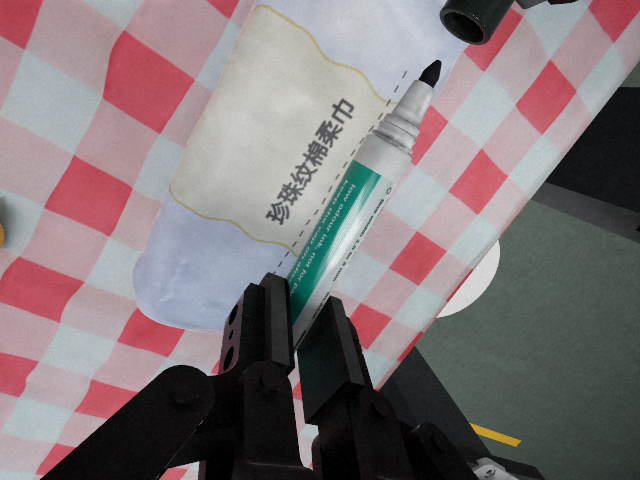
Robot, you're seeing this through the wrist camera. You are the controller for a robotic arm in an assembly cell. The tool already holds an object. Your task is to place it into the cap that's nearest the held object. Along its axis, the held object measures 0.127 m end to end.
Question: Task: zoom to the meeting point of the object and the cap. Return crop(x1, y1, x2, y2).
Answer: crop(350, 0, 580, 230)
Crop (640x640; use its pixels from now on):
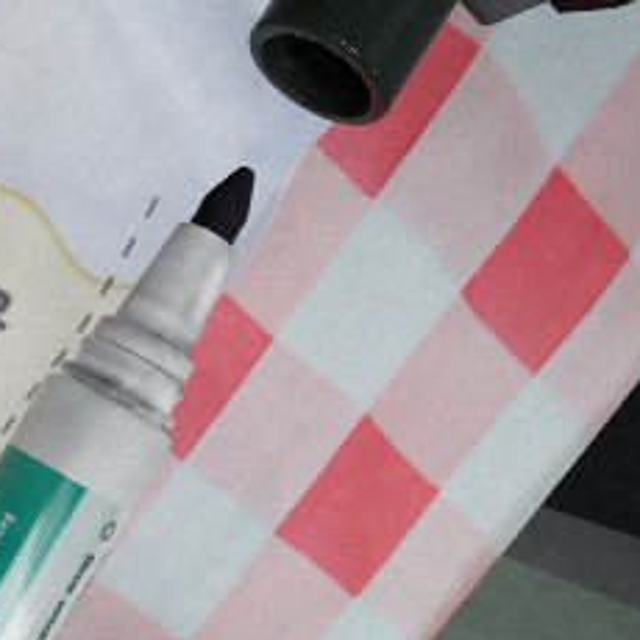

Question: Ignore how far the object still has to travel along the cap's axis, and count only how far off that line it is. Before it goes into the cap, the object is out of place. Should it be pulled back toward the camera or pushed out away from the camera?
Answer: Pushed out

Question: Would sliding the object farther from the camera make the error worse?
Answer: No

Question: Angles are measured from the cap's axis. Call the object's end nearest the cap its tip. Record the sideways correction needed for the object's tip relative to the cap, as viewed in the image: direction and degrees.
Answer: Right, 3°

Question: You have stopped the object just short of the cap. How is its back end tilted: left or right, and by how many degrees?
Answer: Right, 3°
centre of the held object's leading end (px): (248,169)
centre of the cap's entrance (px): (315,77)
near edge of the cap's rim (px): (332,51)
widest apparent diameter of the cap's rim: 123 px
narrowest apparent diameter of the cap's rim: 57 px
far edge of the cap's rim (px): (300,99)
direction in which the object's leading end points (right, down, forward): [0.48, -0.84, -0.24]
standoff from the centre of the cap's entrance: 12 mm
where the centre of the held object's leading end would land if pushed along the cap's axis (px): (318,61)
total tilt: 3°
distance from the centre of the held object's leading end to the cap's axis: 3 mm
